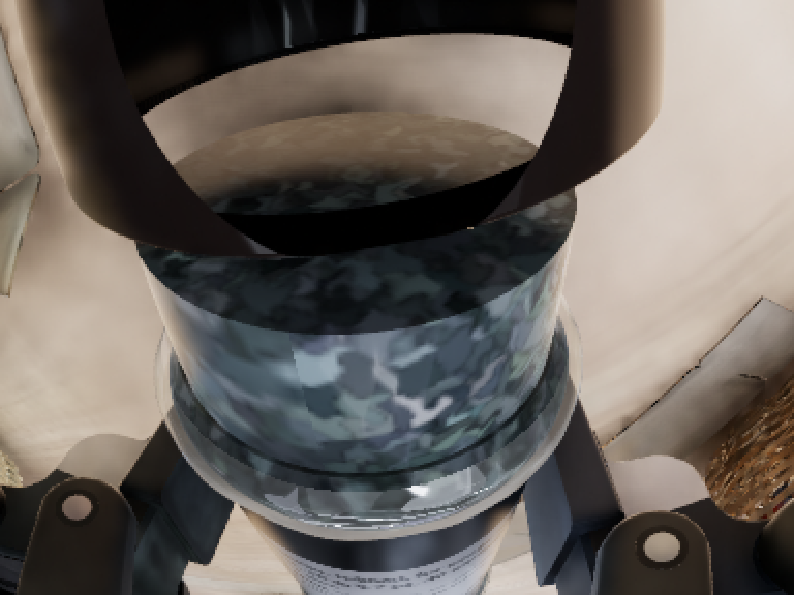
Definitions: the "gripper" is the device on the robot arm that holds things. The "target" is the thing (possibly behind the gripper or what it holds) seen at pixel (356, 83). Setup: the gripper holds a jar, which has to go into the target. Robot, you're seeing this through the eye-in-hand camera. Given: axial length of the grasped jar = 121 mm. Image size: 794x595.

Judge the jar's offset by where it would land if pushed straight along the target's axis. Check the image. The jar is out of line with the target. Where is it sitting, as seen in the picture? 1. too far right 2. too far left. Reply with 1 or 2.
2

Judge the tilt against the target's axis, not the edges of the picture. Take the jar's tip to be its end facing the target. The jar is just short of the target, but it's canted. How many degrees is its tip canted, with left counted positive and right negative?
-6°
